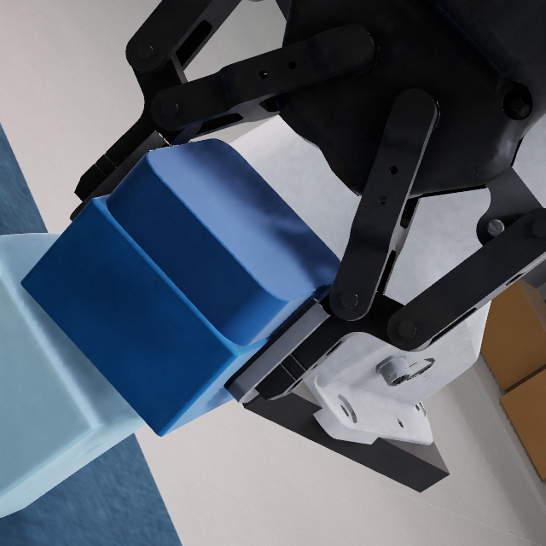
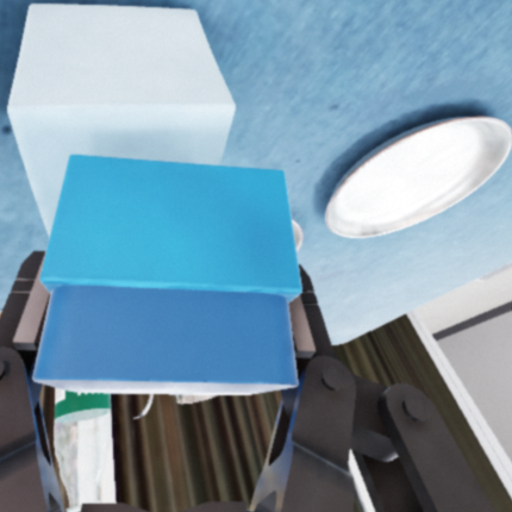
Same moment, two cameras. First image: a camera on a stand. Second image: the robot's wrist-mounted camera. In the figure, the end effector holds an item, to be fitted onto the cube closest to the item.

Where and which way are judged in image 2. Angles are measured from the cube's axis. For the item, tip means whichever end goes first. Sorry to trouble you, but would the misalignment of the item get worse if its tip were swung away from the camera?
No

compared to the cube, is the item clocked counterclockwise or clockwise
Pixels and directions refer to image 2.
counterclockwise

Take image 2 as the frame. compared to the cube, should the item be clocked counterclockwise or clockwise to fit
clockwise

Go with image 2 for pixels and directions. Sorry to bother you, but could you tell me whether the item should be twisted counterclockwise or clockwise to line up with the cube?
Clockwise

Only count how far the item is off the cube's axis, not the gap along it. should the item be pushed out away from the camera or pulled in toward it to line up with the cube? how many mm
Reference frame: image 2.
pulled in toward the camera, 4 mm

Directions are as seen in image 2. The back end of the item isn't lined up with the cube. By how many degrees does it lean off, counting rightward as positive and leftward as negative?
-12°

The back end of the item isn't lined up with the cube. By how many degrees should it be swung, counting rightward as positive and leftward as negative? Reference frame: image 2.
+12°

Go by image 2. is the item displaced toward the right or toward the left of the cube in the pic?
toward the right

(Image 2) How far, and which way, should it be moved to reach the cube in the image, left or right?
14 mm left
